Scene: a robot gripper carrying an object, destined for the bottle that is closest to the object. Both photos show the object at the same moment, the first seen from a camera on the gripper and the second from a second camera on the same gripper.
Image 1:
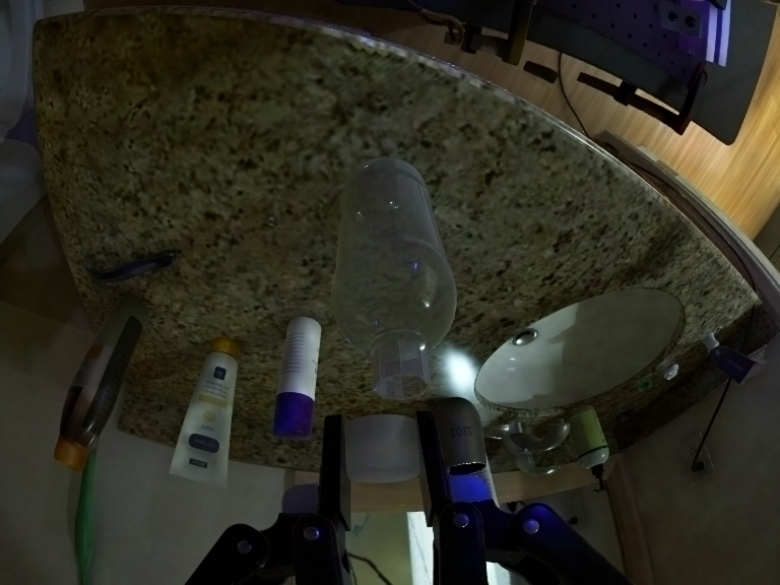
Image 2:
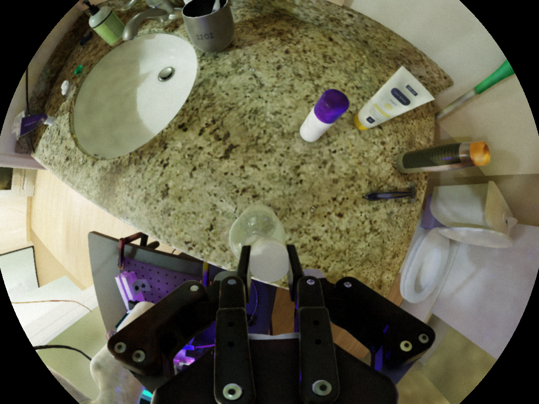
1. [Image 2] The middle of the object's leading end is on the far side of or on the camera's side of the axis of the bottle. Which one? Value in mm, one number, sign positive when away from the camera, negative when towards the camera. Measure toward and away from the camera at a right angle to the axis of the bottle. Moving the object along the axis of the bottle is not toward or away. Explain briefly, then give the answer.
Image 2: leading end at (268, 255), bottle at (256, 252)
Image 1: leading end at (381, 427), bottle at (402, 387)
Let g be the gap along the axis, d the offset away from image 2's camera, and s the offset to the right in image 2
s ≈ 9.3 mm
In image 2 it looks 1.8 mm out along the axis: 0.31 g + 0.95 d - 0.09 s = 1.8
In image 1 it looks 14.3 mm out along the axis: 0.88 g - 0.47 d - 0.03 s = 14.3
Solving: g = 15.4 mm, d = -2.2 mm
=> -2.2
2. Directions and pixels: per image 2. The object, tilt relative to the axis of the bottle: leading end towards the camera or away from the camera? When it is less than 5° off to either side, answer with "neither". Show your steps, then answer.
Leading end at (268, 255)
10 mm back along its center line: (269, 259)
If it were straight, that would be at (269, 260)
The difference has a component of 0.4 px towards the camera
At about 1.36 px/mm, that's 0.4 / 1.36 = 0.3 mm
Its rear end leans asin(0.3 / 10) = 2° that way, so its leading end points away from the camera
=> neither
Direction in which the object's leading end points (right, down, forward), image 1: [-0.06, -0.73, 0.68]
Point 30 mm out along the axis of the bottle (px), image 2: (255, 265)
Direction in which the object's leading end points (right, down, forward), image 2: [-0.05, -0.02, 1.00]
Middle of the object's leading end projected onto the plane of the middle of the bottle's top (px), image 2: (267, 249)
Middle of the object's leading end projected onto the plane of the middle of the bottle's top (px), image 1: (379, 391)
